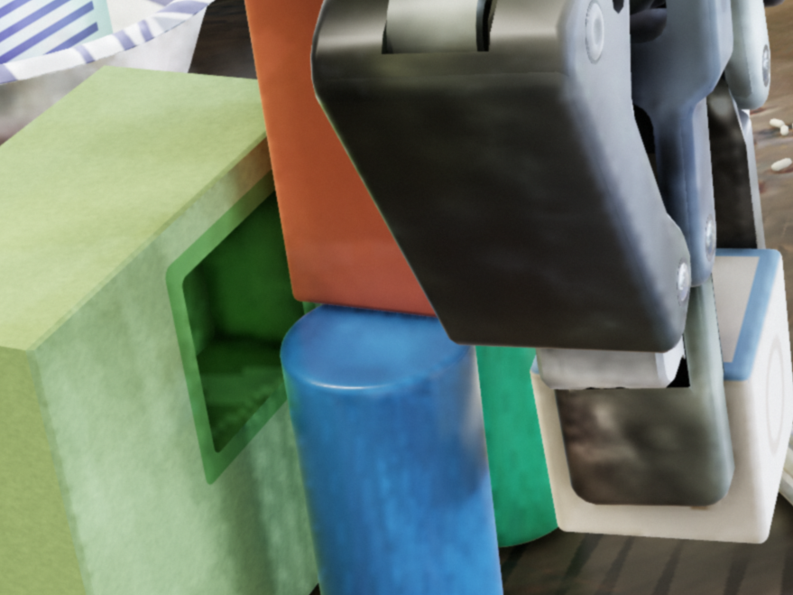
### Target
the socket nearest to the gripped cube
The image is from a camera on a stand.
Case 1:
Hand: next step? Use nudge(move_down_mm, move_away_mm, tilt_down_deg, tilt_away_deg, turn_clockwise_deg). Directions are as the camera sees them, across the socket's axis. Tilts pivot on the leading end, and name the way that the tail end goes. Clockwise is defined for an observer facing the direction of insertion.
nudge(-3.0, -4.8, 7, -6, 6)
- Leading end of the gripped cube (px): (565, 387)
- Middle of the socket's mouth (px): (249, 317)
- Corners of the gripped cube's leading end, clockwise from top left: (574, 242), (599, 403), (556, 534), (526, 369)
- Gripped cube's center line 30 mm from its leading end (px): (771, 395)
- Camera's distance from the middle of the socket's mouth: 32.1 cm
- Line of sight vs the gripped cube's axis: 75°
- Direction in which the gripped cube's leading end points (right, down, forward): [-0.93, -0.03, 0.36]
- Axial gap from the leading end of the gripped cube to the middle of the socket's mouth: 51.7 mm
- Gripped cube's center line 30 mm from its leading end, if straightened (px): (764, 419)
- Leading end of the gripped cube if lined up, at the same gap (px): (557, 365)
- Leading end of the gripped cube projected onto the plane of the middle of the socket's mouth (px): (261, 339)
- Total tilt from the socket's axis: 9°
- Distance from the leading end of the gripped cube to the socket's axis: 5.7 mm
